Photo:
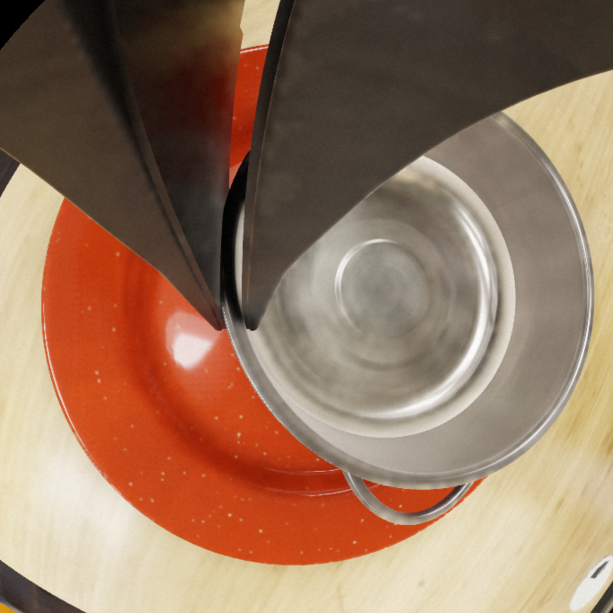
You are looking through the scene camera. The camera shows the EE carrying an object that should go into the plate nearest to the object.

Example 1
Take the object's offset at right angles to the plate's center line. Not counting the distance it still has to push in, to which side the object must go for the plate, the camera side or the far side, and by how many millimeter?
To the camera side, 20 mm.

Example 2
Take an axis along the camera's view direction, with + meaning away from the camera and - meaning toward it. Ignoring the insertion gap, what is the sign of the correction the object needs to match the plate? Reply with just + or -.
-

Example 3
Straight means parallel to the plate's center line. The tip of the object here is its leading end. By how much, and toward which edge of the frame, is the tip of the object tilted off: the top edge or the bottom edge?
5° toward the bottom edge
